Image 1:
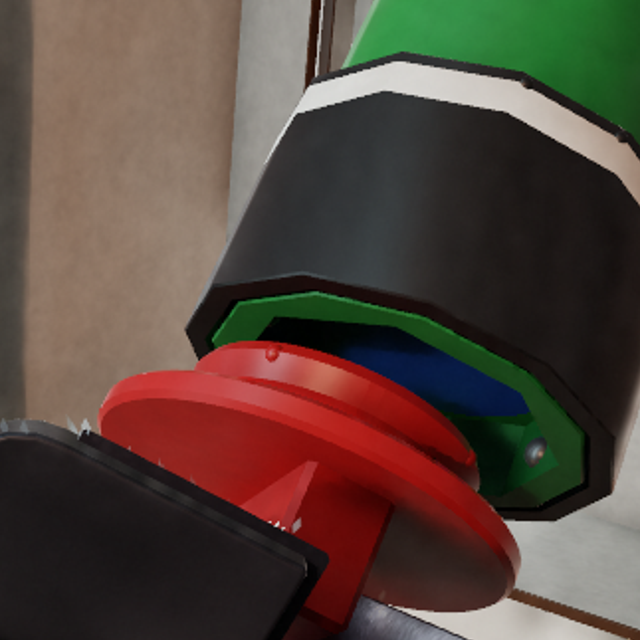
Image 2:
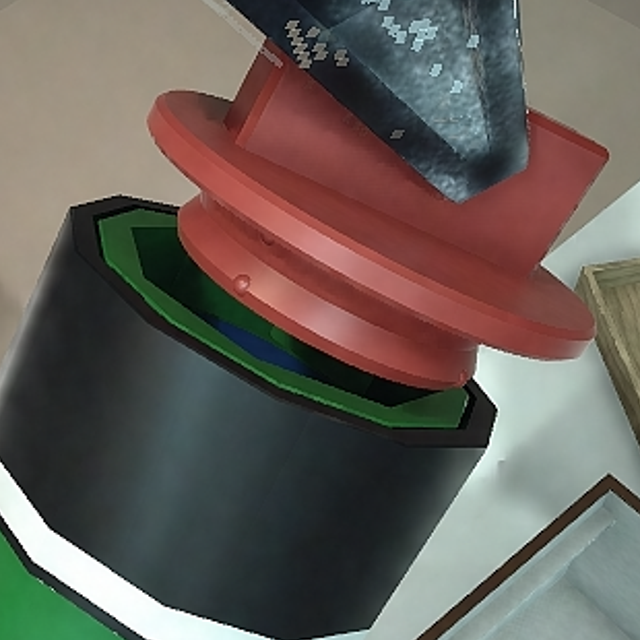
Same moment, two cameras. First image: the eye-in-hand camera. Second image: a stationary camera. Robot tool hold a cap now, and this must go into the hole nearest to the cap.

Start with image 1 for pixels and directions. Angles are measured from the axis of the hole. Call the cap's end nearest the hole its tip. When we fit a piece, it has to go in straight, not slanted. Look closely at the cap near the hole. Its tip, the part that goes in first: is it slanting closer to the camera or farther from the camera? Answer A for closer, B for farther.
A

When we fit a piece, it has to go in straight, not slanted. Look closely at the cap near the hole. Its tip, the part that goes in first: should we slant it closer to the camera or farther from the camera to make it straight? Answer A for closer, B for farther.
B

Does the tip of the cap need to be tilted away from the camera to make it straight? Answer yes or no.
yes

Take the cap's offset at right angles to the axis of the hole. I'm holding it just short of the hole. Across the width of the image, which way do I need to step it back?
To the right.

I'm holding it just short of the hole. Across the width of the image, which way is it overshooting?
To the left.

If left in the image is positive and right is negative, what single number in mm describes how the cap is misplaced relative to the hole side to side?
+6 mm
